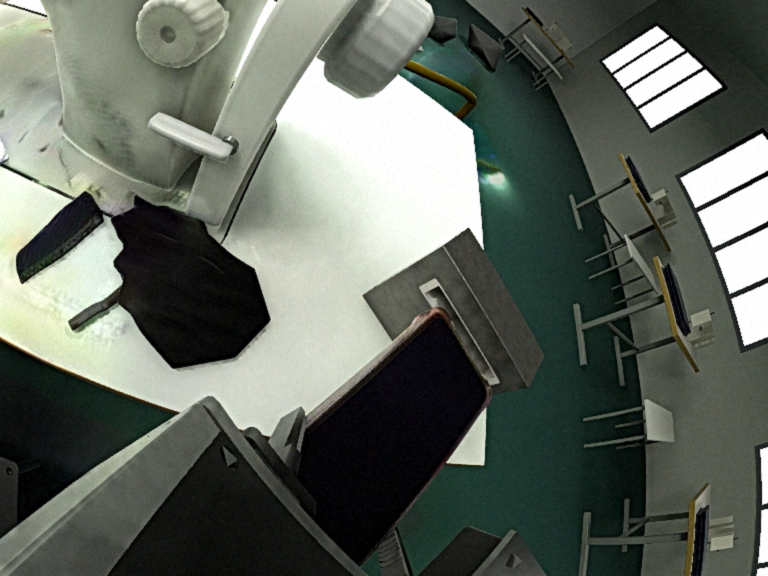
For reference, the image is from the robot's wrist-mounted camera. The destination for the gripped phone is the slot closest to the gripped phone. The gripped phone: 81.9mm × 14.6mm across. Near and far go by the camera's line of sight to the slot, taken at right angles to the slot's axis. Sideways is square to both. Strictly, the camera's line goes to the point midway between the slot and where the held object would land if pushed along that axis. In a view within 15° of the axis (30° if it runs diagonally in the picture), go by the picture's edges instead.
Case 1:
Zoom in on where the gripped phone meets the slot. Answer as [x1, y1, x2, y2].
[240, 180, 550, 490]
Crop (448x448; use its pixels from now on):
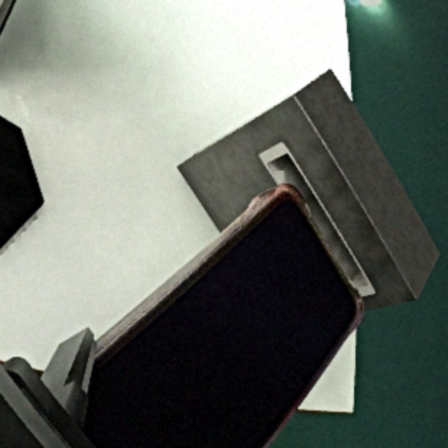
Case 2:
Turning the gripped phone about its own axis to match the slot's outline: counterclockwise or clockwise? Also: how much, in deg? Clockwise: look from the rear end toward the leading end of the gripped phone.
1.4° counterclockwise
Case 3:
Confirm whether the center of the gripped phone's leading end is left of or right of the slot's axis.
Right
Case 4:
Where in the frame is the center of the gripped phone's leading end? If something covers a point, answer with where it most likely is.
(322, 248)
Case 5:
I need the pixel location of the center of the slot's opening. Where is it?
(319, 225)
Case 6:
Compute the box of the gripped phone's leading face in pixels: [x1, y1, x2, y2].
[275, 184, 365, 305]
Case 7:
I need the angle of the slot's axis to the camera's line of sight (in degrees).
43.3
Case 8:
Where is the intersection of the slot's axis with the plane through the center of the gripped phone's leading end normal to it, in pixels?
(306, 239)
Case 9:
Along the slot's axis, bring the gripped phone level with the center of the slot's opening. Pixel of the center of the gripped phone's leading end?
(333, 233)
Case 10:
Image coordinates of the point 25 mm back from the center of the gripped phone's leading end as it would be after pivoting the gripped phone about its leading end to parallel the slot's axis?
(297, 277)
